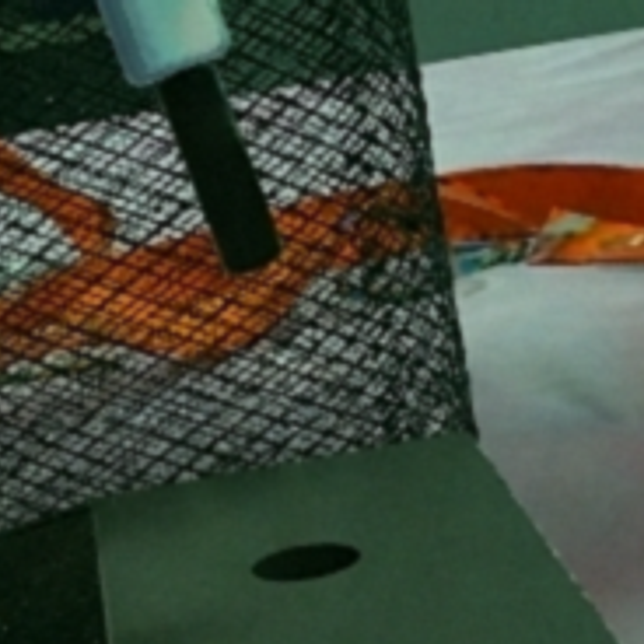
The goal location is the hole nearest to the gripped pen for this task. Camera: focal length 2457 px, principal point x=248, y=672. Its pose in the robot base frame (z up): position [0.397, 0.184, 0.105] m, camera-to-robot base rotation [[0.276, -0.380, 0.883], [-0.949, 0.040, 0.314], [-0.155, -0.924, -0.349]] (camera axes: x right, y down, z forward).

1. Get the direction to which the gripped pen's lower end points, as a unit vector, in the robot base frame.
[-0.06, -0.24, -0.97]
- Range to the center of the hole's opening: 24.1 cm
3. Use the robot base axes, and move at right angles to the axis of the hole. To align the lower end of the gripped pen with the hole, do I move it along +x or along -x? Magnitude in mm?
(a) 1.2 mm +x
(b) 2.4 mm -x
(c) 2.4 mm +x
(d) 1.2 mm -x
c
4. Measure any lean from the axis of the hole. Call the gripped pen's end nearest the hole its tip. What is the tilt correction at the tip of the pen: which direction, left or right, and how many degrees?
Left, 12°
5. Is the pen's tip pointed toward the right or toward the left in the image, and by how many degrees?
Toward the right, 12°
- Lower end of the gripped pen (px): x=258, y=268
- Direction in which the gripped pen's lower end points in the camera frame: [0.36, 0.91, 0.21]
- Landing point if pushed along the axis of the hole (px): x=305, y=570
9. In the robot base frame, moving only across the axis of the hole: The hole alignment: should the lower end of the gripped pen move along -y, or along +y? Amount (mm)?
+y, 0.6 mm
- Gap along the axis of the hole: 29.8 mm
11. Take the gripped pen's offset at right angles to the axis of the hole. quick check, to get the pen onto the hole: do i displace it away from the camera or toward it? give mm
away from the camera, 2.5 mm
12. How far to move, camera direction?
2.5 mm away from the camera.
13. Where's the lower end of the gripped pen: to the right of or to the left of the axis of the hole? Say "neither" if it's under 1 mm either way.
neither
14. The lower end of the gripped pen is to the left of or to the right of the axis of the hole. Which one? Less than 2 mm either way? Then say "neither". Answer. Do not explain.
neither
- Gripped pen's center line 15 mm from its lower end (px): x=199, y=113
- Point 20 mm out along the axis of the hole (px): x=275, y=364
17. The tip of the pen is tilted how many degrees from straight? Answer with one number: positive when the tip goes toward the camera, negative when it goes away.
+7°
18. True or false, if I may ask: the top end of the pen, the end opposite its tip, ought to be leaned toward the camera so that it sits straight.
True
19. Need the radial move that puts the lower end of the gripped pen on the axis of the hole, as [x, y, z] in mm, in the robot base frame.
[2.4, 0.6, 0.0]
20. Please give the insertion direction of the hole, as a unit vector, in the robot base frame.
[0.00, 0.00, -1.00]
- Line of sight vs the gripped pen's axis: 86°
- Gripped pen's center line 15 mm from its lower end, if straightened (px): x=232, y=106
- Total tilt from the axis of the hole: 14°
